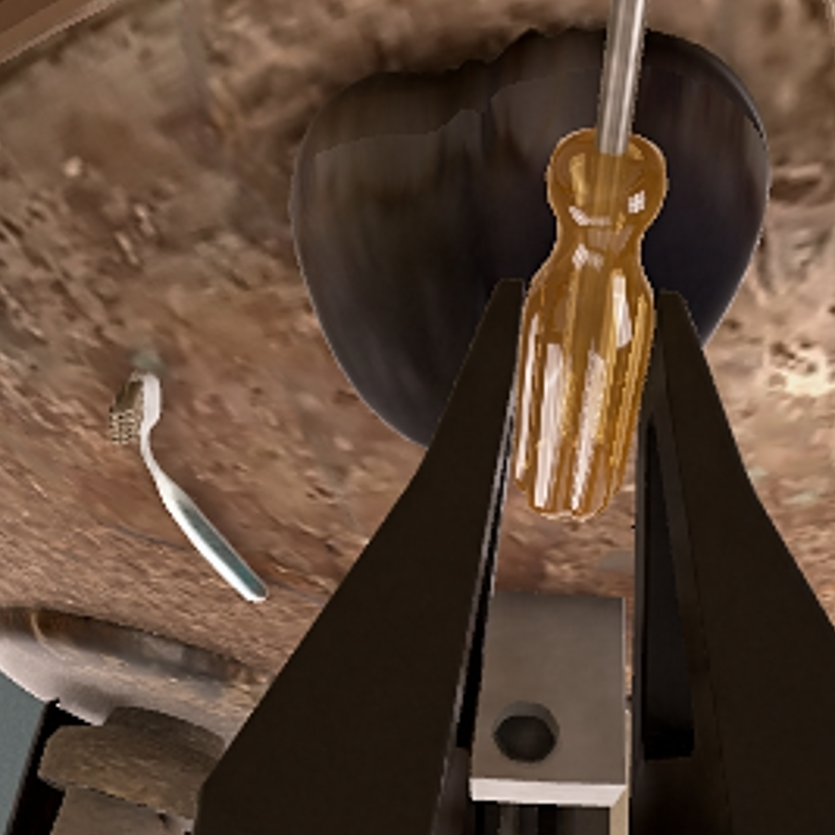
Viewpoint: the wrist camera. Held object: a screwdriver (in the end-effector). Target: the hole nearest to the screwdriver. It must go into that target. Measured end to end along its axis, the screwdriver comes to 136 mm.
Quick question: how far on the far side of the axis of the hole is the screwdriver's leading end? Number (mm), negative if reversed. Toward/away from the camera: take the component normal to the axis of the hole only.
1.5

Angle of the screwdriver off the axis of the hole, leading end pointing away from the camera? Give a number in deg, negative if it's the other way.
-4

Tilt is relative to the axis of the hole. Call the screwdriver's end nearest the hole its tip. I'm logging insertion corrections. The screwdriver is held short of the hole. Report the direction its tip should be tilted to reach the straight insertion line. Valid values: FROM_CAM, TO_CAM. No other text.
FROM_CAM
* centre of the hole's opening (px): (525, 731)
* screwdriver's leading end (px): (565, 489)
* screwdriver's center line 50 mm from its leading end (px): (596, 254)
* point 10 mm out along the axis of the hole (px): (527, 722)
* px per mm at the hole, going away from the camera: 3.1

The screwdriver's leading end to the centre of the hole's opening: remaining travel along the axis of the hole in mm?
Hard to tell from this far: about 136 to 165 mm. A closer look would help.
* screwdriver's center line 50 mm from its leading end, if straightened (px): (600, 275)
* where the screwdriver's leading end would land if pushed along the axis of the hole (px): (526, 726)
